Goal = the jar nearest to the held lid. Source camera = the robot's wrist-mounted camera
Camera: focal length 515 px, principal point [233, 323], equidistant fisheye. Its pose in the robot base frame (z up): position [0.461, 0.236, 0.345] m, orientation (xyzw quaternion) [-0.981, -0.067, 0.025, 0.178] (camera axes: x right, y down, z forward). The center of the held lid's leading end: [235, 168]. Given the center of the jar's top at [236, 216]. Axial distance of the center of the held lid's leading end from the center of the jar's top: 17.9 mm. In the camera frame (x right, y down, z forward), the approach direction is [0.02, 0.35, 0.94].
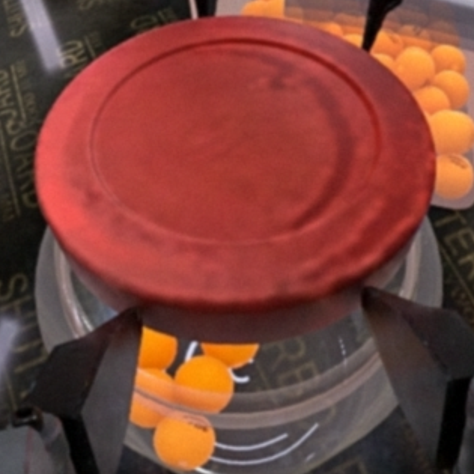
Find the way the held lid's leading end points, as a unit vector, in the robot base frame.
[0.00, -0.05, -1.00]
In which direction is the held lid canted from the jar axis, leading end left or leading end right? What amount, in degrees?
0 deg
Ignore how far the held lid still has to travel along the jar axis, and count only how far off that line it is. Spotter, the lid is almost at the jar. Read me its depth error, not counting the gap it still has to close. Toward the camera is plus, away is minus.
-8.4 mm
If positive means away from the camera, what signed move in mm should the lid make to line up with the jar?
-8.4 mm
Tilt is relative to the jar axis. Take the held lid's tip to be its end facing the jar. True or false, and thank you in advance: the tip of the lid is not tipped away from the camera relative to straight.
True
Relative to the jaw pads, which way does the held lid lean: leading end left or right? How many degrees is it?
Left, 2 deg
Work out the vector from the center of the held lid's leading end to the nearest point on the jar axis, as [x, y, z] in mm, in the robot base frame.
[1.1, -8.4, 0.0]
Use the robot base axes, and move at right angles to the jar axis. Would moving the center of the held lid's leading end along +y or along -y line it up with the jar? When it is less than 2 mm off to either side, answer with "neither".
-y
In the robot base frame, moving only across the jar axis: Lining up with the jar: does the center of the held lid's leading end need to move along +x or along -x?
+x
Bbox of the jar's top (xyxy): [53, 86, 420, 405]
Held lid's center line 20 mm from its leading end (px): [234, 127]
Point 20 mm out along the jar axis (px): [235, 184]
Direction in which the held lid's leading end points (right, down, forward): [0.02, 0.40, 0.92]
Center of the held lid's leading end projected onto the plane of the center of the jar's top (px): [236, 197]
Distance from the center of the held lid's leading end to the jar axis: 8.4 mm
